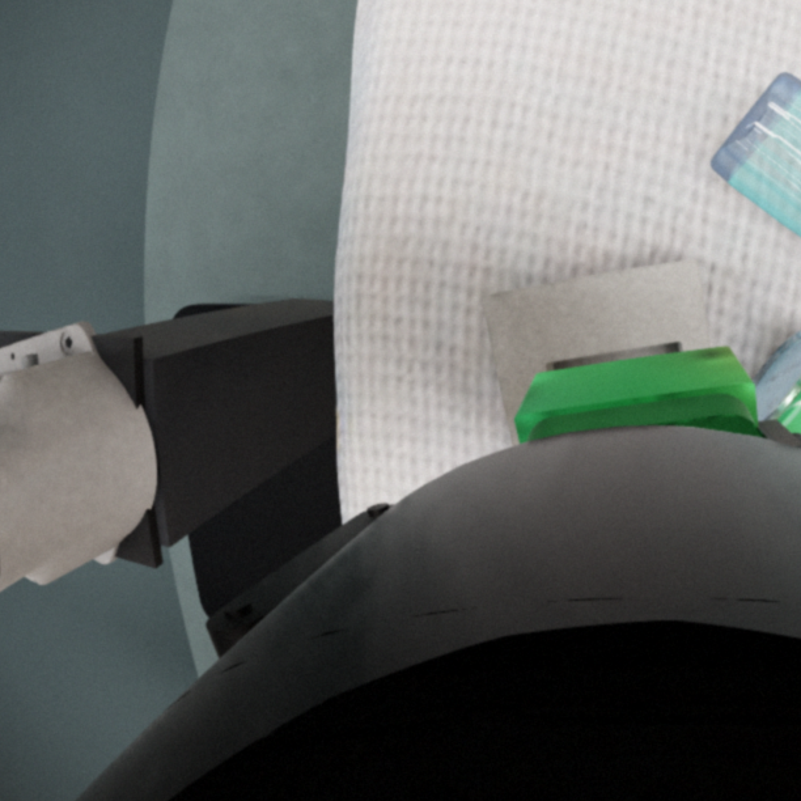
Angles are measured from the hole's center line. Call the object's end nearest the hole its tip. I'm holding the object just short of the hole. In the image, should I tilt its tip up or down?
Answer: Down
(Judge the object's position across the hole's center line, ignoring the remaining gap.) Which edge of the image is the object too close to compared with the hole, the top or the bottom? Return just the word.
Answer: top
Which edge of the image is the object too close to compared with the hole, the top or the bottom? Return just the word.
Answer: top
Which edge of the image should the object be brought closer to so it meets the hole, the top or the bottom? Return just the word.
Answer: bottom
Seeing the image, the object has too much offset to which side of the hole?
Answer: The right
